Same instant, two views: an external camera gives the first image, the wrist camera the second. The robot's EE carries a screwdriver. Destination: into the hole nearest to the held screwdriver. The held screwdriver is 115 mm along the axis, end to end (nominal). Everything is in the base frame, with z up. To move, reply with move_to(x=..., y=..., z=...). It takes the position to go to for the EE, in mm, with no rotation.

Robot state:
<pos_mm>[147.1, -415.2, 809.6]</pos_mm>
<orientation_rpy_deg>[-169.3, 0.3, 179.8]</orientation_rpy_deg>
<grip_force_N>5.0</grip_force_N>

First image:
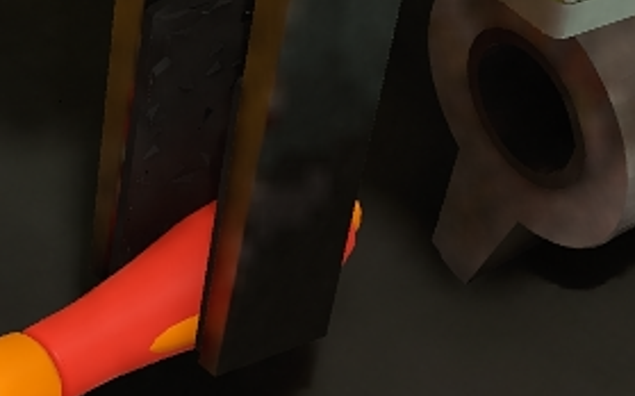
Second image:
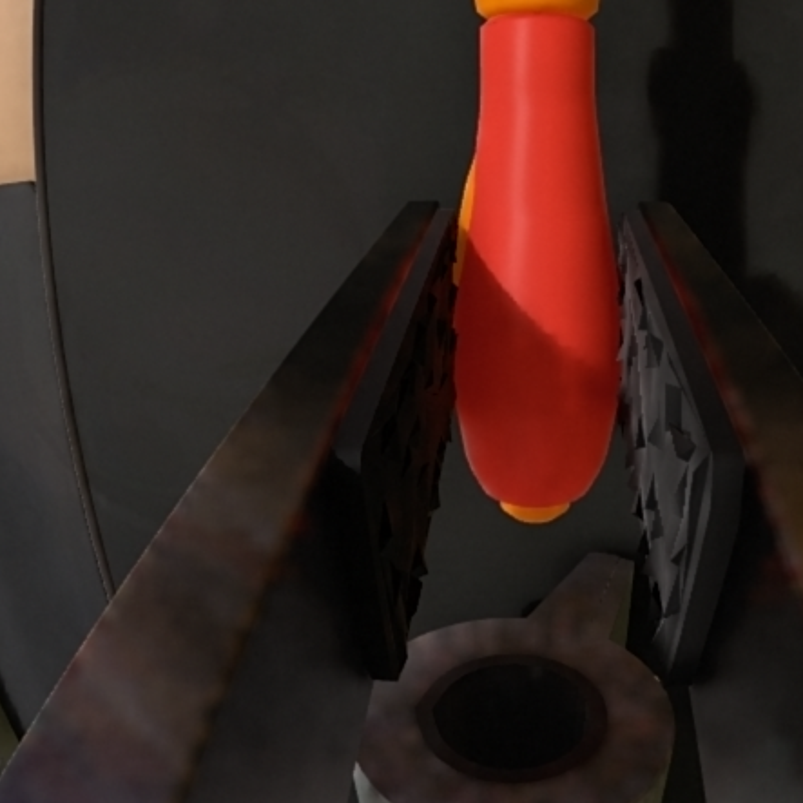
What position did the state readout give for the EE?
[147.1, -415.2, 809.6]

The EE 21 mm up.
move_to(x=147.1, y=-415.2, z=830.6)
